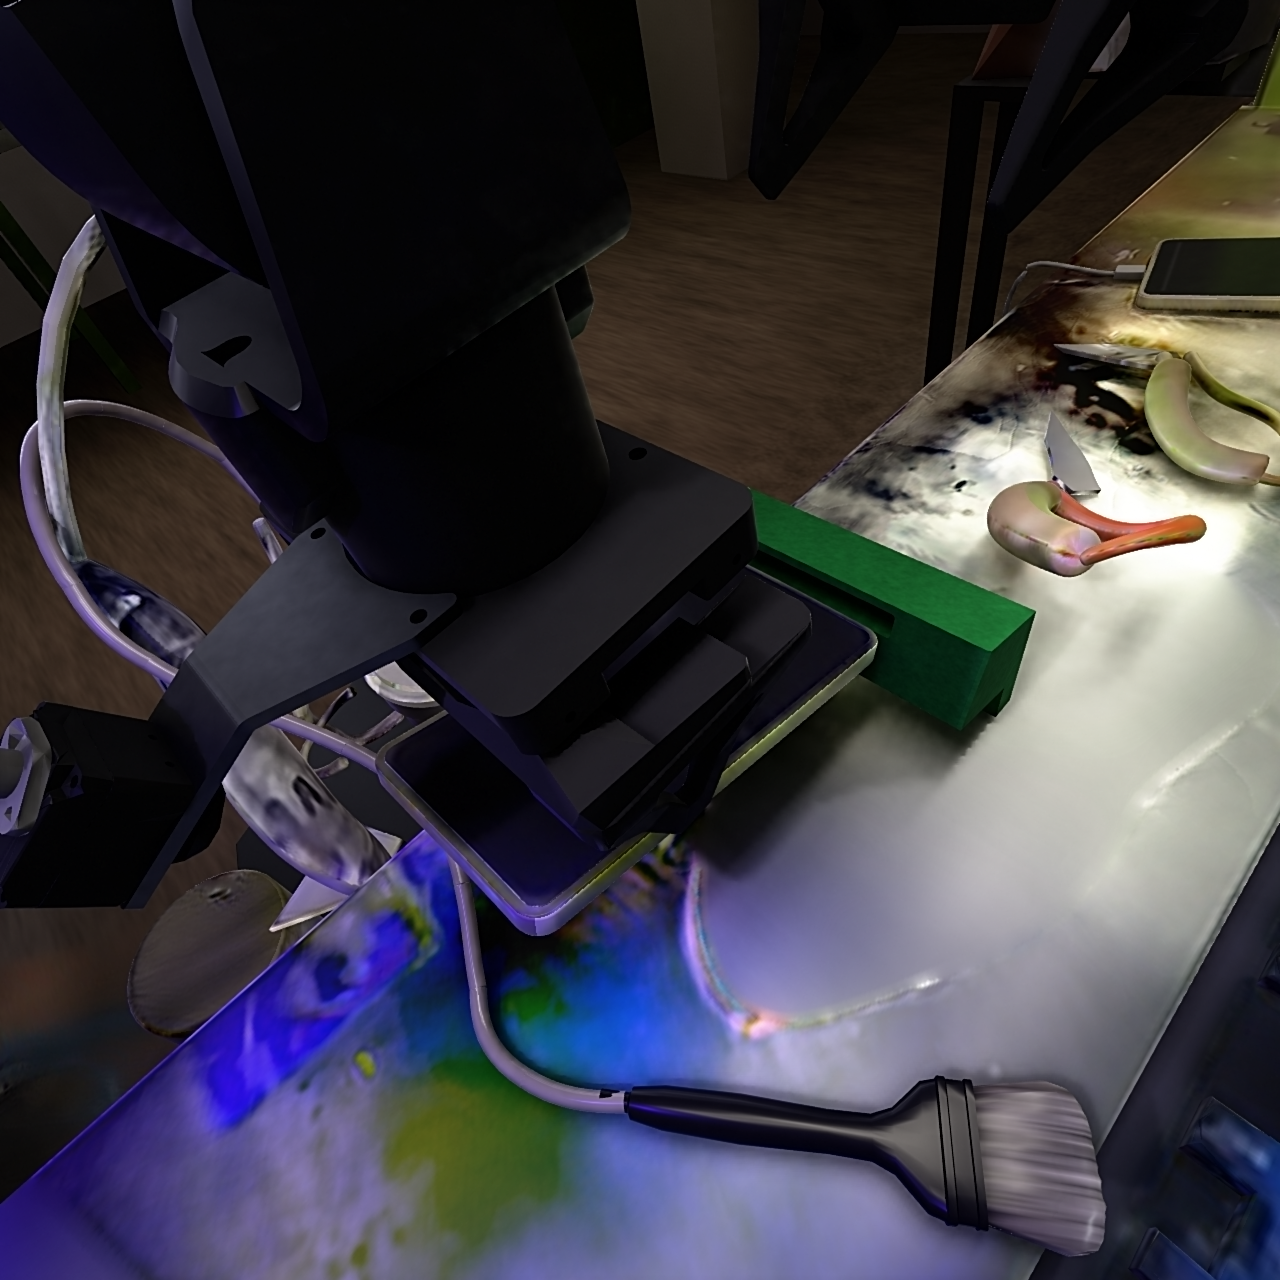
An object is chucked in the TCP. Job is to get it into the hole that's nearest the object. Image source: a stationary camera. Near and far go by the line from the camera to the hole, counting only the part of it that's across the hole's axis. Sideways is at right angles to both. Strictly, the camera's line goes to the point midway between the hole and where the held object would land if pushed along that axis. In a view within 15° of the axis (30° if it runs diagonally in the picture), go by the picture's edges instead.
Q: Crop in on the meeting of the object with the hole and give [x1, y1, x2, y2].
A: [410, 250, 1110, 950]
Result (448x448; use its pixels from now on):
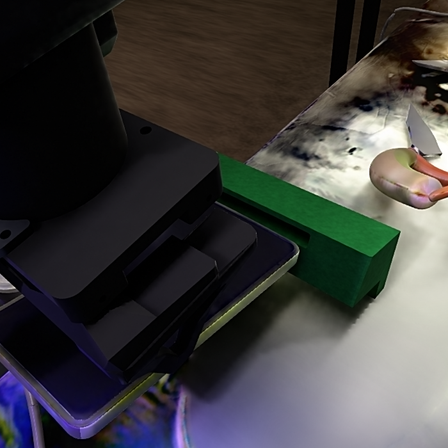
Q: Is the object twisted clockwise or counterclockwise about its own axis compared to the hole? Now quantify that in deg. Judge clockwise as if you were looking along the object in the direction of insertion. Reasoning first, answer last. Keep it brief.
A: Across its leading end, its midline runs from (203, 199) to (297, 249)
Matched to the hole, that would run from (203, 200) to (297, 248)
So it's rolled about 1° clockwise
Answer: Clockwise, 1°
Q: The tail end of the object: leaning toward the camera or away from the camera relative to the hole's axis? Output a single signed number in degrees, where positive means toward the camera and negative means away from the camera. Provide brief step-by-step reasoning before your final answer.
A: Leading end at (247, 222)
50 mm back along its center line: (193, 260)
If it were straight, that would be at (192, 256)
The difference has a component of 2.0 px away from the camera
At about 1.14 px/mm, that's 2.0 / 1.14 = 1.8 mm
Its tail end leans asin(1.8 / 50) = 2° that way, so its leading end points toward the camera
Answer: -2
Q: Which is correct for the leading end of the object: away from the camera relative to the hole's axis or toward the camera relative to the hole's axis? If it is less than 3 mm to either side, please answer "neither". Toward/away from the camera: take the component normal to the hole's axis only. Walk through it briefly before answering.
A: Leading end at (247, 222), hole at (250, 212)
Gap along the axis ≈ 1.9 mm
Pushed straight in, it lands at (249, 221)
Its miss has a component of 5.6 px away from the camera
Scale that way ≈ 1.23 px/mm
Offset = 5.6 / 1.23 = 4.6 mm
Answer: Away
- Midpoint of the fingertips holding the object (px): (120, 314)
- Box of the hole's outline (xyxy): [199, 181, 310, 248]
